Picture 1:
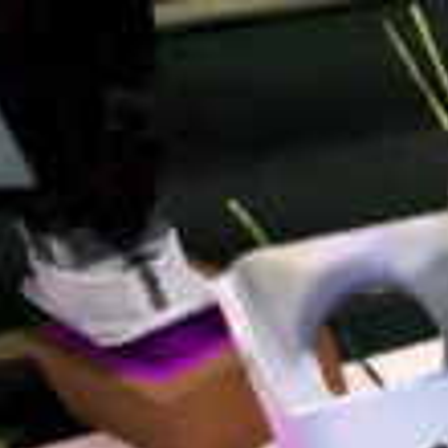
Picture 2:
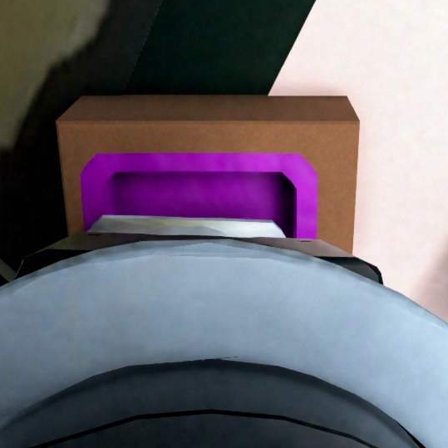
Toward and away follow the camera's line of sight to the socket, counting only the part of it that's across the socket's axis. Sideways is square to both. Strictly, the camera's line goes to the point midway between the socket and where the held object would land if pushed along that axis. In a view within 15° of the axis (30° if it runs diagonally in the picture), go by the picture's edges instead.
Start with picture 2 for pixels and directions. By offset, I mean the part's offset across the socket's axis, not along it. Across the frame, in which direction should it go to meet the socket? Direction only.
right
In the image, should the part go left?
No
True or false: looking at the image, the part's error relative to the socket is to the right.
False
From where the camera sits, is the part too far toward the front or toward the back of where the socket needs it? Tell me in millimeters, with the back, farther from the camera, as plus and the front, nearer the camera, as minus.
+8.5 mm
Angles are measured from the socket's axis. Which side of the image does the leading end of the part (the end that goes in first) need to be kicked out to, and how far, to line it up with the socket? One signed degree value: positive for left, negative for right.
-4°
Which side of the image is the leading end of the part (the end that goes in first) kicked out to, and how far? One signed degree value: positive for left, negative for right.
4°
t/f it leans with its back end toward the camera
true
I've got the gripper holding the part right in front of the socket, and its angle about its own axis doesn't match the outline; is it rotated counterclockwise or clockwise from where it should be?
It's rotated 4° clockwise from where it should be.
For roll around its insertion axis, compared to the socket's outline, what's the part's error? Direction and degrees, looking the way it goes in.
Clockwise 4°
